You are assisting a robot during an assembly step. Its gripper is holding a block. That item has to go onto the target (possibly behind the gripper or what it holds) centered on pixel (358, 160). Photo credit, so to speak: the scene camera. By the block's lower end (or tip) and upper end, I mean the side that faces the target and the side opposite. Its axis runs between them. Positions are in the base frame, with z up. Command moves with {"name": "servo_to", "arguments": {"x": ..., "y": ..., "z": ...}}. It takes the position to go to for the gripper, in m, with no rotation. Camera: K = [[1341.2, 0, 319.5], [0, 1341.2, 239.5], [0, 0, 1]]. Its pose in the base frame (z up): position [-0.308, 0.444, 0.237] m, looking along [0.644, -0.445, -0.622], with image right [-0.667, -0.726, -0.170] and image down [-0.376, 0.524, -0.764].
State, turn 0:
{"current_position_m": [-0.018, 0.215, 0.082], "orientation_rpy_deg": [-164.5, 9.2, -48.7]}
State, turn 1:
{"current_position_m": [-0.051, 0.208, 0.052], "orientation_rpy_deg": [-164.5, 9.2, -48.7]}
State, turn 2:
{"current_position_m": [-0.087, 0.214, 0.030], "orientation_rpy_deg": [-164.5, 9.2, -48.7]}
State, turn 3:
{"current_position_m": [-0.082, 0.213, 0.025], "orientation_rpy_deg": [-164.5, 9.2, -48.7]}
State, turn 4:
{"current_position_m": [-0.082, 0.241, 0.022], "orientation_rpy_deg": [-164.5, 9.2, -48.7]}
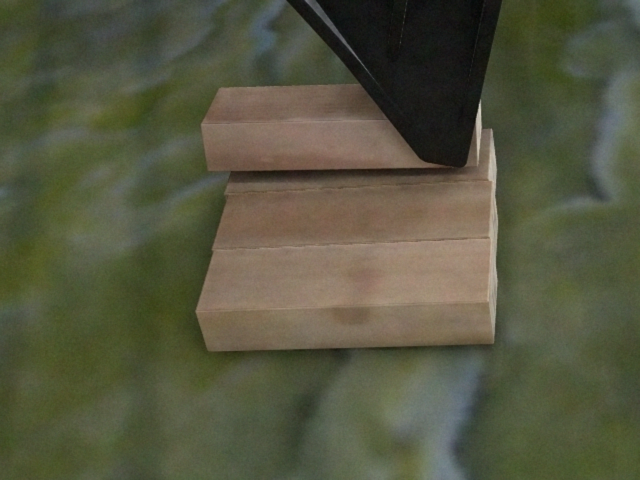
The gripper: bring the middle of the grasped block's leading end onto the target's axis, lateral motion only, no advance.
{"name": "servo_to", "arguments": {"x": -0.083, "y": 0.238, "z": 0.022}}

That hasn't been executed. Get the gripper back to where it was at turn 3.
{"name": "servo_to", "arguments": {"x": -0.082, "y": 0.213, "z": 0.025}}

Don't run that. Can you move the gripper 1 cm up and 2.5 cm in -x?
{"name": "servo_to", "arguments": {"x": -0.107, "y": 0.241, "z": 0.032}}
